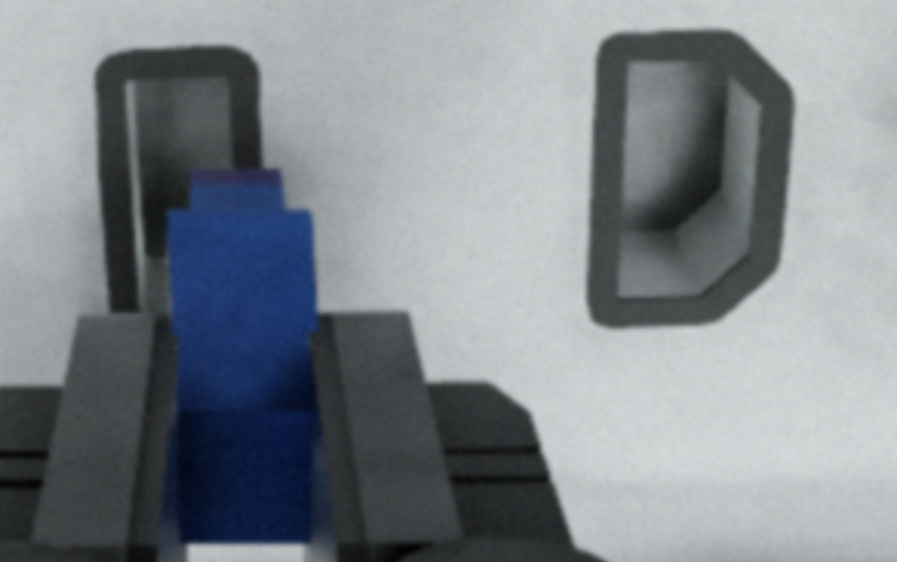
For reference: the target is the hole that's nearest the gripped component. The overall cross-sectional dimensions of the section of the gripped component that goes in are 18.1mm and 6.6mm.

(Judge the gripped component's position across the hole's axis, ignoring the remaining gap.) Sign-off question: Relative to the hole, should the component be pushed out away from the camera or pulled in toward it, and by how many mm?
In toward the camera, 4 mm
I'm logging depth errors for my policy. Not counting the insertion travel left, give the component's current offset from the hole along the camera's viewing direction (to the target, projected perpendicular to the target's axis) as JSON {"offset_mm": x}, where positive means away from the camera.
{"offset_mm": 4}
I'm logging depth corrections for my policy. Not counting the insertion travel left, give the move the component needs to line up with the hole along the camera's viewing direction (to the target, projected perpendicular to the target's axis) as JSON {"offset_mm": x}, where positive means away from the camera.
{"offset_mm": -4}
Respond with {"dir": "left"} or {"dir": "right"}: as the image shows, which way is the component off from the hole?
{"dir": "right"}
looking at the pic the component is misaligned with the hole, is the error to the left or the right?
to the right
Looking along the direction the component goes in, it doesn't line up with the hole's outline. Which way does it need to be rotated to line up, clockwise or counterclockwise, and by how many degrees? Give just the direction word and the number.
counterclockwise 2.1
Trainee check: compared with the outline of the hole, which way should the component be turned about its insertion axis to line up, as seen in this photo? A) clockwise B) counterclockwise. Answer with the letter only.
B
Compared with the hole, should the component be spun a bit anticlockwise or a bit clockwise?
anticlockwise
